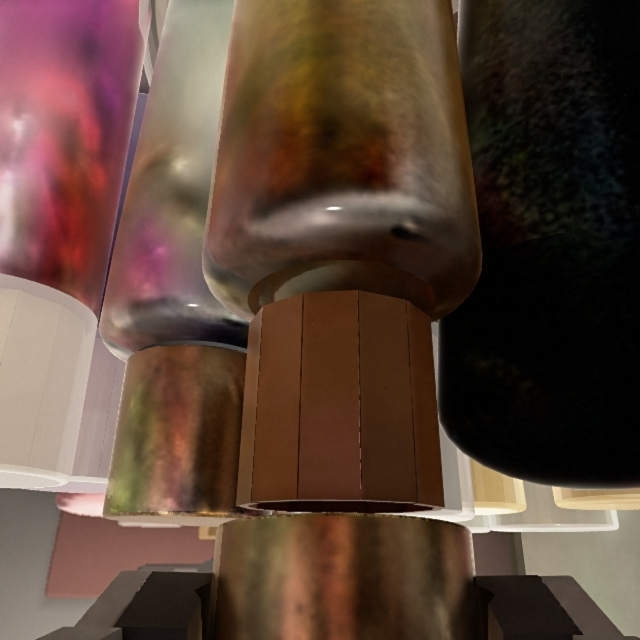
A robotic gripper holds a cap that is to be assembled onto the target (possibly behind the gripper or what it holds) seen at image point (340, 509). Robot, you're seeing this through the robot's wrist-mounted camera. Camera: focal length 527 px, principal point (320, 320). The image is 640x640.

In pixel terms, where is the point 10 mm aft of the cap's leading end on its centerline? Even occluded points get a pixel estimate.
(343, 602)
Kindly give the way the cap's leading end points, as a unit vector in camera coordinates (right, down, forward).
[0.02, -0.88, 0.48]
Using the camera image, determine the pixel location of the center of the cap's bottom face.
(342, 531)
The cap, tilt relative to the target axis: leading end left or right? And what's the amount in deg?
0.3° right
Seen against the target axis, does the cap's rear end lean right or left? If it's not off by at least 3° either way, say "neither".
neither
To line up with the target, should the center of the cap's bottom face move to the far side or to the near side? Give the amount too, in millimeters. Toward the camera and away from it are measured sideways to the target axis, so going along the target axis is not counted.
Unclear from this view: somewhere between 8.0 mm to the near side and 3.0 mm to the far side. A closer look or another angle would help.
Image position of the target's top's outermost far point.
(341, 514)
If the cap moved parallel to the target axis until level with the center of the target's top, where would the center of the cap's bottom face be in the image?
(342, 508)
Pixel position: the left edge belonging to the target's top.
(238, 508)
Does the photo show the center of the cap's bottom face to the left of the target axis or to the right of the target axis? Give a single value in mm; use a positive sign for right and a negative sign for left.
0.3
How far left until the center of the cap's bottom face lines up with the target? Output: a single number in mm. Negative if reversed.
0.3
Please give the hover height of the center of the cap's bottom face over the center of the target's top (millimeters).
3.5
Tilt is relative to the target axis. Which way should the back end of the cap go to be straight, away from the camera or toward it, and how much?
Away from the camera, 5.3 degrees.
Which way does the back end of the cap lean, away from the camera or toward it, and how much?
Toward the camera, 5.3 degrees.
